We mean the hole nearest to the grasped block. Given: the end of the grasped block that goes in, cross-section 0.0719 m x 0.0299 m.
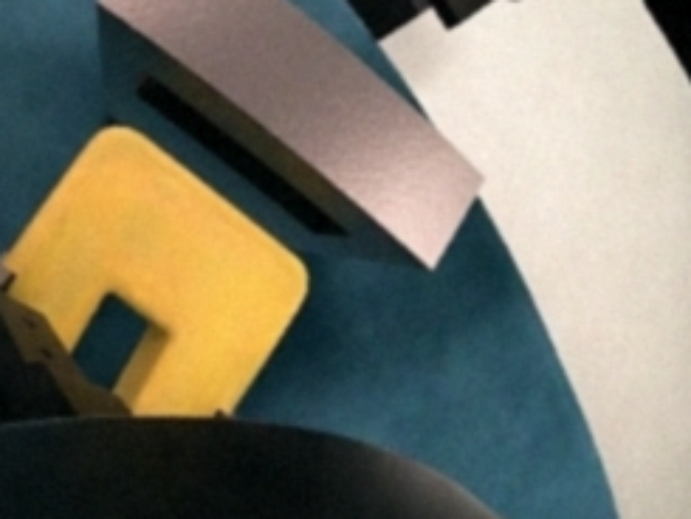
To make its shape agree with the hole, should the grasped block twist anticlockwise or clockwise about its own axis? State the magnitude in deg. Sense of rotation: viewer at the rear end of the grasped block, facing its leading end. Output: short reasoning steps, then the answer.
Across its leading end, its midline runs from (119, 131) to (288, 264)
Matched to the hole, that would run from (118, 133) to (291, 264)
So it's rolled about 4° clockwise
Answer: Anticlockwise, 4°

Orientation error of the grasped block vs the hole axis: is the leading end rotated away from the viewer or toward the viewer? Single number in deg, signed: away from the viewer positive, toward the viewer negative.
6

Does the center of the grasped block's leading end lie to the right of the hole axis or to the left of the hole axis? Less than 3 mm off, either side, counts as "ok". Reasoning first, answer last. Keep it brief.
Leading end at (207, 200), hole at (238, 159)
Gap along the axis ≈ 14.9 mm
Pushed straight in, it lands at (237, 159)
Its miss has a component of 0.9 px to the left
Scale that way ≈ 3.47 px/mm
Offset = 0.9 / 3.47 = 0.3 mm
Answer: ok

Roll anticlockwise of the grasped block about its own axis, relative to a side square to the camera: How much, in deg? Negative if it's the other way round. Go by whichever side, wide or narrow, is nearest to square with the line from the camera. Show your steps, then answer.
Across its leading end, its midline runs from (119, 131) to (288, 264)
Square to the camera, that would run from (118, 137) to (296, 264)
So it's rolled about 11° clockwise
Answer: -11

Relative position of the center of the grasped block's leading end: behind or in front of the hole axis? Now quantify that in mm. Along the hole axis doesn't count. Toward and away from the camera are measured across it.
Unclear from this view: probably between 12.0 mm in front and 4.0 mm behind. A closer look or another angle would help.

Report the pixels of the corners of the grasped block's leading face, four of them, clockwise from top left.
(127, 120), (311, 266), (269, 263), (112, 141)

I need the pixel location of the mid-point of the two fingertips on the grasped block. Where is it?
(95, 357)

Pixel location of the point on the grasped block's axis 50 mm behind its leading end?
(103, 344)

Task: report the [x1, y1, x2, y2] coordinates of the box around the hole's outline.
[135, 68, 354, 236]

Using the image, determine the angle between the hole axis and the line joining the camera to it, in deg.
77°

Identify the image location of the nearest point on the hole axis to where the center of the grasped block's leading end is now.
(208, 200)

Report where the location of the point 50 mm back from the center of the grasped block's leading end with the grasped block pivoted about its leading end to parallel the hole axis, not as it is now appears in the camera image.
(101, 340)
